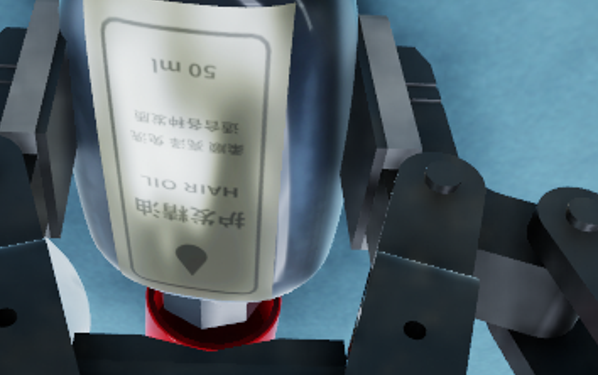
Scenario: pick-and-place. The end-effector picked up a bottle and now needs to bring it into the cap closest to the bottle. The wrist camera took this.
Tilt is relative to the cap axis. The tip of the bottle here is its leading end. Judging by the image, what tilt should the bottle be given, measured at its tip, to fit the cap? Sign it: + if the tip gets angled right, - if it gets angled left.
-4°
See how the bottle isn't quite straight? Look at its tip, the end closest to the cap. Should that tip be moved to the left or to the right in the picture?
Left
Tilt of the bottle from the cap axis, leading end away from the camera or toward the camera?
Away
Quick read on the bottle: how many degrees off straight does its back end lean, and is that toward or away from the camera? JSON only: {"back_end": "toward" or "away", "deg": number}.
{"back_end": "toward", "deg": 2}
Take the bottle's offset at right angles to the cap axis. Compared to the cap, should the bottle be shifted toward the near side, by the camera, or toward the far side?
Toward the near side, 2 mm.
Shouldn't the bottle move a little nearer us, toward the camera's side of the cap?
Yes
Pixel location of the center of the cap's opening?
(214, 294)
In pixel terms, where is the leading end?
(212, 282)
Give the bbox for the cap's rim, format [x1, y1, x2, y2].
[154, 249, 272, 344]
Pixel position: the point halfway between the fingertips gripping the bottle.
(211, 66)
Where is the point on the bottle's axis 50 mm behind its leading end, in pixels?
(210, 119)
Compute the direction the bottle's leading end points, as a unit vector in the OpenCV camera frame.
[-0.01, 0.65, 0.76]
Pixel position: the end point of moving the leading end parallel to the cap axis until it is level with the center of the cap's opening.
(212, 288)
